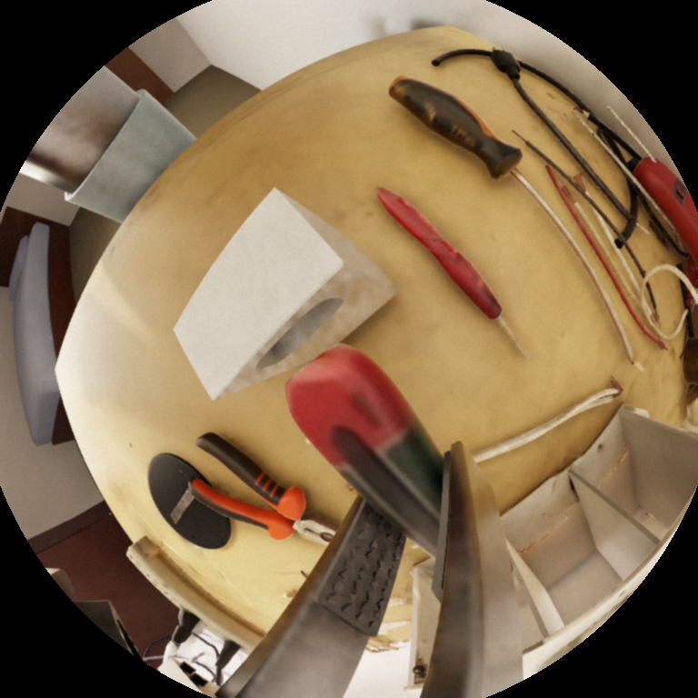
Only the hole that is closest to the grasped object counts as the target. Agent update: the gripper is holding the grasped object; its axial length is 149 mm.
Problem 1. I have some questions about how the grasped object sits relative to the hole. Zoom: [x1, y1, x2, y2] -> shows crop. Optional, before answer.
[140, 170, 520, 550]
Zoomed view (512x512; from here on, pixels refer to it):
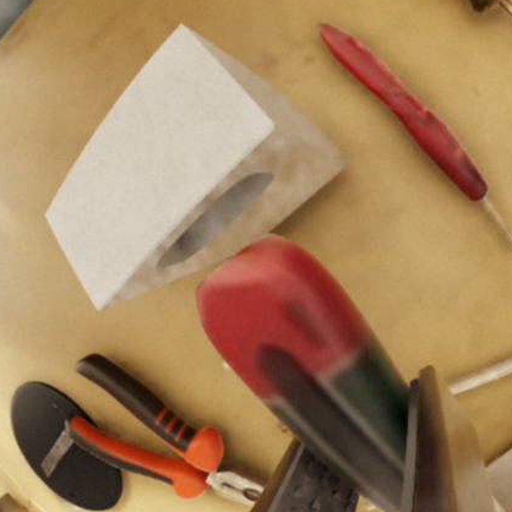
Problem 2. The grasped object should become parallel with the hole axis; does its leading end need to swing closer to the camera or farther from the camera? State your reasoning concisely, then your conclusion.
Leading end at [230, 259]
50 mm back along its center line: [363, 422]
If it were straight, that would be at [367, 430]
The difference has a component of 7.9 px farther from the camera
At about 1.88 px/mm, that's 7.9 / 1.88 = 4.2 mm
Its tail end leans asin(4.2 / 50) = 5° that way, so its leading end points closer to the camera
Answer: Farther
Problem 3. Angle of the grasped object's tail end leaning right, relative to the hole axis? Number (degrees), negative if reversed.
0
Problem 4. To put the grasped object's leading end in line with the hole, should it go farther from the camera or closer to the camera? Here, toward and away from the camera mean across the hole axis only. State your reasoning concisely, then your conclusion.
Leading end at [230, 259], hole at [213, 223]
Gap along the axis ≈ 9.5 mm
Pushed straight in, it lands at [205, 224]
Its miss has a component of 3.6 px closer to the camera
Scale that way ≈ 1.1 px/mm
Offset = 3.6 / 1.1 = 3.3 mm
Answer: Farther
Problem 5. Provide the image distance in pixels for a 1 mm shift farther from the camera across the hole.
1.1
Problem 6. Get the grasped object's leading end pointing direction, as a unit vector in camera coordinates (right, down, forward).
[-0.61, -0.79, 0.00]
